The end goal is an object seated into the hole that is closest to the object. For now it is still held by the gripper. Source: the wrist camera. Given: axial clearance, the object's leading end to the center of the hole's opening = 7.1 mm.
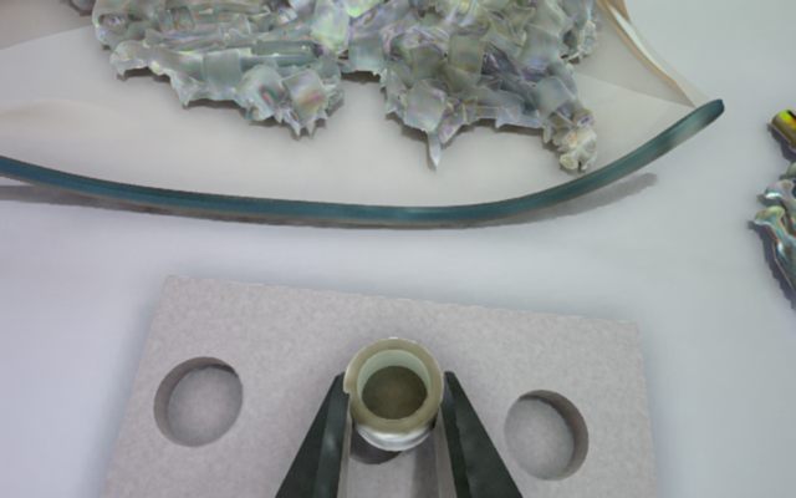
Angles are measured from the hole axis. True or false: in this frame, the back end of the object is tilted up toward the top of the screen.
True
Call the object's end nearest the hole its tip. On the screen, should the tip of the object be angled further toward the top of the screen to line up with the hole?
Yes
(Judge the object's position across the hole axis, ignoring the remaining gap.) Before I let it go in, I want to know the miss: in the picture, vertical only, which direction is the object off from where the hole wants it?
Up
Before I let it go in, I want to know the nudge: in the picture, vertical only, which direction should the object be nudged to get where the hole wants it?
Down
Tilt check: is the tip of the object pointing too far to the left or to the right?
right
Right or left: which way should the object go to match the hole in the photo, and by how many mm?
Left, 3.5 mm
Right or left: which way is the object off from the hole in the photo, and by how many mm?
Right, 3.5 mm
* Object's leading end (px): (395, 407)
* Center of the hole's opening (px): (373, 417)
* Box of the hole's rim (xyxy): [330, 373, 416, 464]
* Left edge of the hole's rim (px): (330, 416)
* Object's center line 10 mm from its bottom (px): (393, 387)
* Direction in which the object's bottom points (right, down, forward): [0.02, 0.57, 0.82]
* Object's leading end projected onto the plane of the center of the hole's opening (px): (393, 411)
